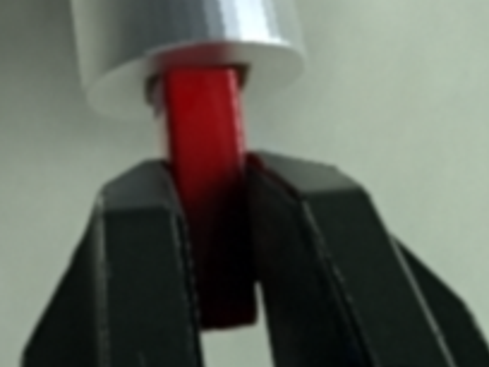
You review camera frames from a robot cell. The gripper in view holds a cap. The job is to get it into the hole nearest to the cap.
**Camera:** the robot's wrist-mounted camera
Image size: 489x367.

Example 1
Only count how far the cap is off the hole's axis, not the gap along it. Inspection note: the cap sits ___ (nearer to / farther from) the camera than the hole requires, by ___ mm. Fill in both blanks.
Nearer to, 5 mm

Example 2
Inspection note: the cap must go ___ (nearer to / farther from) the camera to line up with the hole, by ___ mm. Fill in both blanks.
Farther from, 5 mm

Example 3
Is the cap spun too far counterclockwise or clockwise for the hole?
Clockwise

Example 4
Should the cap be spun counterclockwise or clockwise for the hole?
Counterclockwise

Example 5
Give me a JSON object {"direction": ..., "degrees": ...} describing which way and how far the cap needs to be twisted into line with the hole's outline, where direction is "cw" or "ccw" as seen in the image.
{"direction": "ccw", "degrees": 10}

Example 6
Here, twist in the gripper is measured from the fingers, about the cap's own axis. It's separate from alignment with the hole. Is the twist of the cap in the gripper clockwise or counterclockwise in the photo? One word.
clockwise

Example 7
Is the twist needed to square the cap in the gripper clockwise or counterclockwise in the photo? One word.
counterclockwise

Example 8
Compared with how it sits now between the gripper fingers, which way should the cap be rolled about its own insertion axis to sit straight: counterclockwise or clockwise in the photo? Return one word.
counterclockwise

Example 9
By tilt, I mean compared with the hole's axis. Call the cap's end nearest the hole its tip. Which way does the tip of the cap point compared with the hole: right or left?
Right

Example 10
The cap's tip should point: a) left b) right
a
